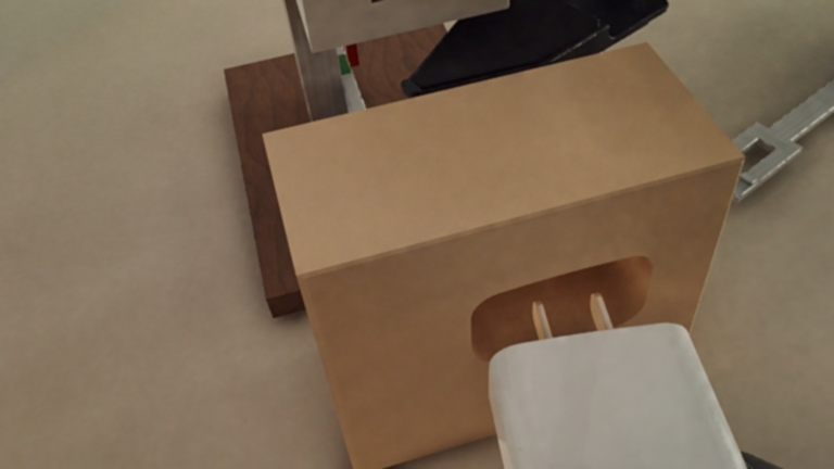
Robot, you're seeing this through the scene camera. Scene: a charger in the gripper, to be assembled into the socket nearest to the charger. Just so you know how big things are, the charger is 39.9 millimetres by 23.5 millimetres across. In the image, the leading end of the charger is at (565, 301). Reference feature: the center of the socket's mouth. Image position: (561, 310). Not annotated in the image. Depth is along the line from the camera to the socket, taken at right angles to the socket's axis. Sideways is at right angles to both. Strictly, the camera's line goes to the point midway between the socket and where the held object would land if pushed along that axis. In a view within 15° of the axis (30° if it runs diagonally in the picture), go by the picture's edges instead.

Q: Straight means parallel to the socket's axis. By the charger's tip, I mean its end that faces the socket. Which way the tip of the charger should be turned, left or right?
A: It should be turned to the left.
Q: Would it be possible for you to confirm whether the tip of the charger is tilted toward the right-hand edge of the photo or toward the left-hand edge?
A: It is tilted toward the right-hand edge.
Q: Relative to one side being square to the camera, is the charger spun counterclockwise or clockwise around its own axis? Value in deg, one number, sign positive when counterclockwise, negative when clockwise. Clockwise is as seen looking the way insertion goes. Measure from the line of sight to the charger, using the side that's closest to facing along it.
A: -15
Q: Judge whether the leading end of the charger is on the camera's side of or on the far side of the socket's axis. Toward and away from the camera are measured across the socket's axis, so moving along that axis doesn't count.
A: Camera's side
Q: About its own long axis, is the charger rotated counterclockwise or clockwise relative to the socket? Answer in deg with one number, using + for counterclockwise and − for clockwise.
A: -1
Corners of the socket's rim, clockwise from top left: (469, 300), (657, 248), (641, 319), (472, 368)
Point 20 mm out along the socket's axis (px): (599, 383)
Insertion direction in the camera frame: [-0.28, -0.70, 0.66]
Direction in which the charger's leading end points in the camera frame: [-0.13, -0.73, 0.67]
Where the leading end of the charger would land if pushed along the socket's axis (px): (559, 291)
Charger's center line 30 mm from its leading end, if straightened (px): (627, 420)
